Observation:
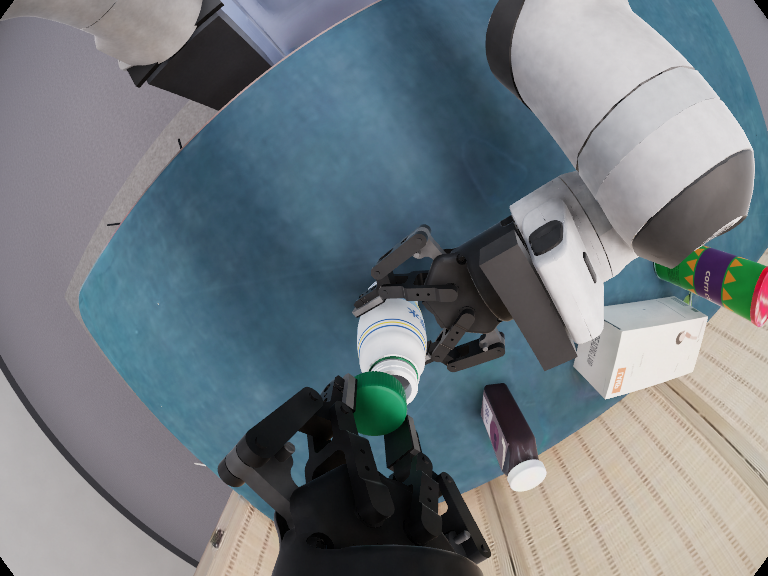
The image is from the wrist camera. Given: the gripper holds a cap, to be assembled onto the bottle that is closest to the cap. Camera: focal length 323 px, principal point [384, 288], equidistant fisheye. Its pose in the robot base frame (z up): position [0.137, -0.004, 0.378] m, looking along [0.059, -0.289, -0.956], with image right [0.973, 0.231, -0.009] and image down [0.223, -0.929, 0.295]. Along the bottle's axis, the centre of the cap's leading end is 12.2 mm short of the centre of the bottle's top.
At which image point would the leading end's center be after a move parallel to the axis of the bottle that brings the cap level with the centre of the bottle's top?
[374, 387]
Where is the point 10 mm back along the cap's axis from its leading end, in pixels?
[374, 406]
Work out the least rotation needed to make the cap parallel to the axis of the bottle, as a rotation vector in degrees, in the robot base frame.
[3, -1, 0]
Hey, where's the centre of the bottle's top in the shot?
[393, 390]
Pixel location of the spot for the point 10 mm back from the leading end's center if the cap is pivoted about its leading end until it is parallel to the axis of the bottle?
[373, 406]
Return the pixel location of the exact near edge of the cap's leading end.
[374, 370]
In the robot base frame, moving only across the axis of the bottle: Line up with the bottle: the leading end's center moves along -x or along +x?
+x
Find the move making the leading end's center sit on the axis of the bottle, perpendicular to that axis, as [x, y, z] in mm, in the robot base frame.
[12.9, 0.6, 0.0]
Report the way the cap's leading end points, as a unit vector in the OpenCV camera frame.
[-0.03, -0.26, 0.97]
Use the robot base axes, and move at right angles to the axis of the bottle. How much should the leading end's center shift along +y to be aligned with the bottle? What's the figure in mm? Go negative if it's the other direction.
0.6
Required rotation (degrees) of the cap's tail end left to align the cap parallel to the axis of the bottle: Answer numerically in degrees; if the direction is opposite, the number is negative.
2
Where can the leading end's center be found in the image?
[374, 397]
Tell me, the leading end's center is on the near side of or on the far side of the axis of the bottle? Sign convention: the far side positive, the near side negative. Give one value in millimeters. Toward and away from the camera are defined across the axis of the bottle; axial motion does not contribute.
-2.2
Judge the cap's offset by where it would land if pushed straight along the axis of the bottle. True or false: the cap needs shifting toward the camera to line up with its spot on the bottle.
False
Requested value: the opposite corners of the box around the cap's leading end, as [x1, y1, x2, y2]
[342, 370, 405, 421]
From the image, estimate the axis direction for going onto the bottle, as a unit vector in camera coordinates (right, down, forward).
[0.01, -0.29, 0.96]
